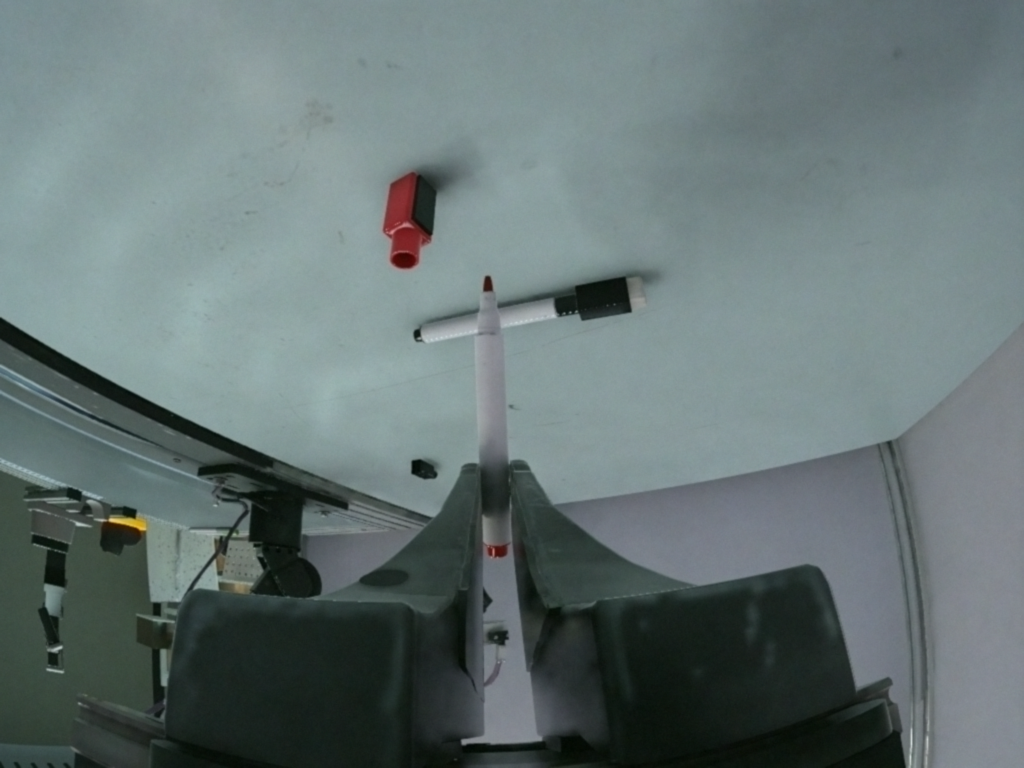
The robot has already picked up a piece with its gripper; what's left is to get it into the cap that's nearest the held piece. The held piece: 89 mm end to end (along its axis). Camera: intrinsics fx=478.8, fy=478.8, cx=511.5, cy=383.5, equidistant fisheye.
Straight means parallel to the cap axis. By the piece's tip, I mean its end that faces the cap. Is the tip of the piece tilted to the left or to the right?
The tip is tilted to the left.
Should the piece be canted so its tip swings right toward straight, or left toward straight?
Right
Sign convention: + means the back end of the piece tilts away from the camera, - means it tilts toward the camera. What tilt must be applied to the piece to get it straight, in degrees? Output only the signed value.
-30
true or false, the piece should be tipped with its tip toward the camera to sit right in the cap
false
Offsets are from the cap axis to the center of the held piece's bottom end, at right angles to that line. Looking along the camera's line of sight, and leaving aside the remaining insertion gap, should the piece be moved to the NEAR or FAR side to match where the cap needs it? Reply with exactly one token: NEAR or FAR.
NEAR
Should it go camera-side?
Yes.
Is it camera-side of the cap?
No.
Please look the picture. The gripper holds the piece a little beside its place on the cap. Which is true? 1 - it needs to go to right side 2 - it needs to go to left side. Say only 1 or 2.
2
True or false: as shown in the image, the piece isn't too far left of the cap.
True
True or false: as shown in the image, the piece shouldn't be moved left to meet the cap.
False
